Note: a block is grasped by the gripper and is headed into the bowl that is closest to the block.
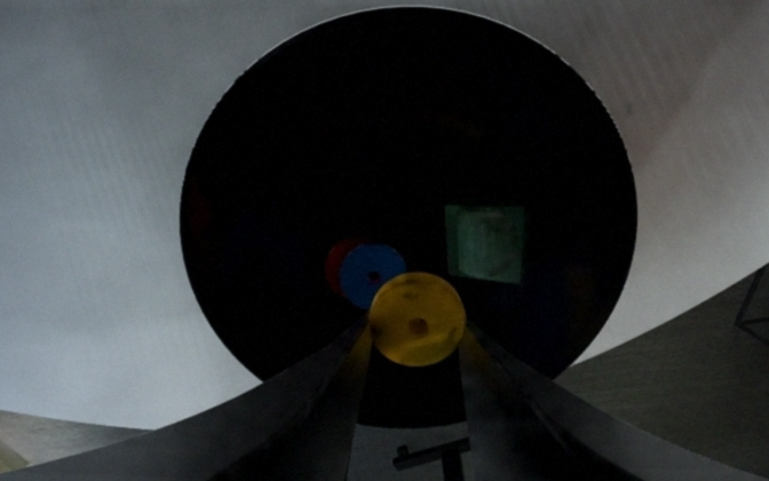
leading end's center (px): (416, 313)
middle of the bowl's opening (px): (416, 287)
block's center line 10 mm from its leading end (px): (417, 326)
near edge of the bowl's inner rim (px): (394, 14)
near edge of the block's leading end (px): (413, 271)
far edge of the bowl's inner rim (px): (427, 426)
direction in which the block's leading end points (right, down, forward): [-0.04, -0.36, 0.93]
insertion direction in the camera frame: [-0.05, -0.46, 0.89]
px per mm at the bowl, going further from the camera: 2.2
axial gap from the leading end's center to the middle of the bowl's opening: 3.7 mm
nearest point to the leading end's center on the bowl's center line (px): (416, 292)
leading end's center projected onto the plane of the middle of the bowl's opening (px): (416, 308)
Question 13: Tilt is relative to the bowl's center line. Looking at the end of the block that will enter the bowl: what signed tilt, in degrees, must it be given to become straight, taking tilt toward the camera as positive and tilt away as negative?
6°
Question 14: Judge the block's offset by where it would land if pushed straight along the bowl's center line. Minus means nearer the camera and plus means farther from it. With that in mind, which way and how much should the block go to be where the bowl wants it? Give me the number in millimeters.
-9.9 mm
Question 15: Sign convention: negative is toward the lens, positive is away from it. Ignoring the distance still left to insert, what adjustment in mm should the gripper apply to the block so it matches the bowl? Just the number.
-9.9
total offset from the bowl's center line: 9.9 mm
